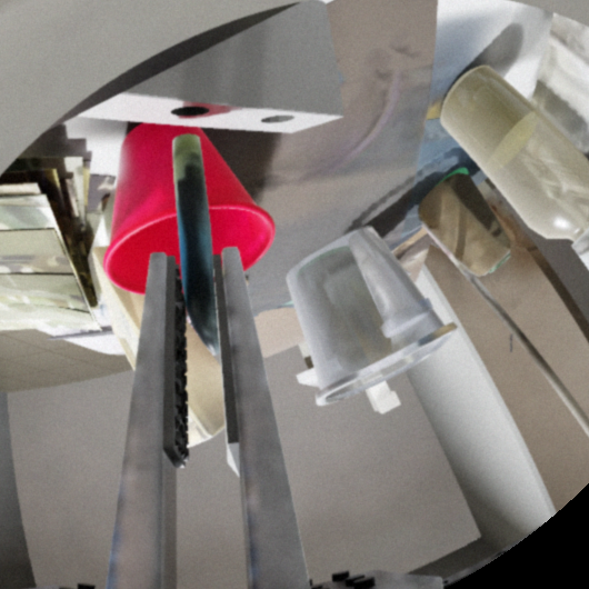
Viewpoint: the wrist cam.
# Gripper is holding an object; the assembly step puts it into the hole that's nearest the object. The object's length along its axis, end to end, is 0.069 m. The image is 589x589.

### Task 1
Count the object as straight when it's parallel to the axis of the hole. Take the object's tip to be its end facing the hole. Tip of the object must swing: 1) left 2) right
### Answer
2
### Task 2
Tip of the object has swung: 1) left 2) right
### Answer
1
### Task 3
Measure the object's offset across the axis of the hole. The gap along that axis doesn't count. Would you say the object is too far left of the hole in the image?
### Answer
Yes
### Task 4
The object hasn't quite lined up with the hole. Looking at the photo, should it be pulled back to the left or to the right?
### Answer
It should be pulled back to the right.
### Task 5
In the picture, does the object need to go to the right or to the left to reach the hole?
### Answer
It needs to go to the right.
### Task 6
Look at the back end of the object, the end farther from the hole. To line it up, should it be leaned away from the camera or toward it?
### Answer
Away
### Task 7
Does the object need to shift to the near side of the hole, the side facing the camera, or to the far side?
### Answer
near
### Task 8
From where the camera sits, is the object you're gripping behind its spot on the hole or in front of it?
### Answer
Behind
